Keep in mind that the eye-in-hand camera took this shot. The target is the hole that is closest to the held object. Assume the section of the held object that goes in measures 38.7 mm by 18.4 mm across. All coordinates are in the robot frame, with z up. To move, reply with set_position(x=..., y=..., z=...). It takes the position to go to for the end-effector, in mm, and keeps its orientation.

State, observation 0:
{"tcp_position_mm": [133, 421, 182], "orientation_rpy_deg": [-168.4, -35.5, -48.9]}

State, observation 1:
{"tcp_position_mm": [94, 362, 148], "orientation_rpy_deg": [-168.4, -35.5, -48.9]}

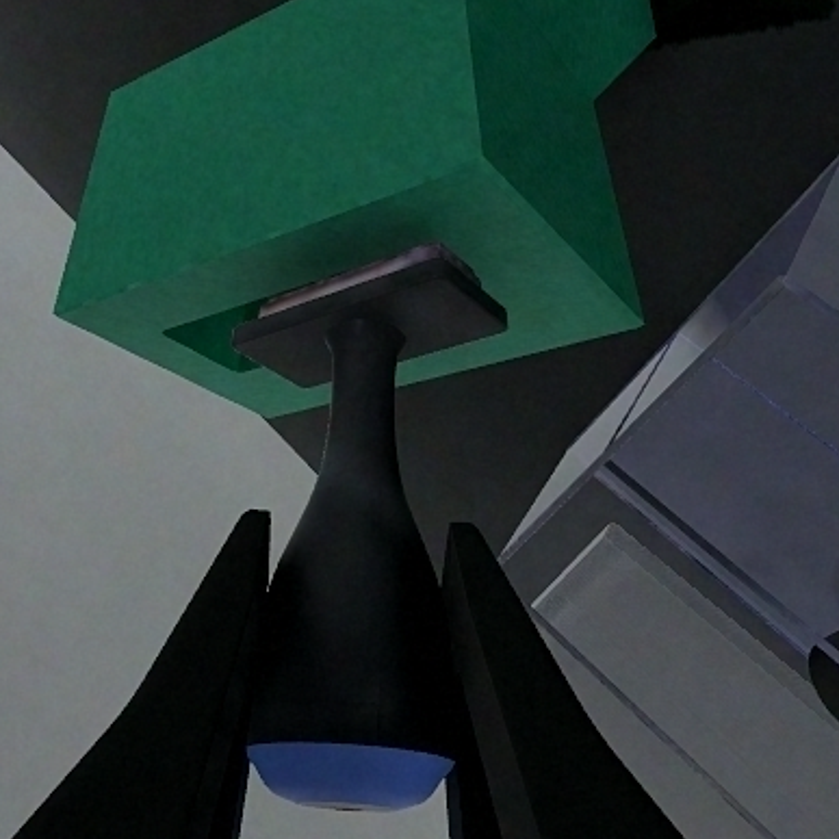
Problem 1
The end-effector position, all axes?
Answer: [94, 362, 148]
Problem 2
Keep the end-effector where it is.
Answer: set_position(x=94, y=362, z=148)
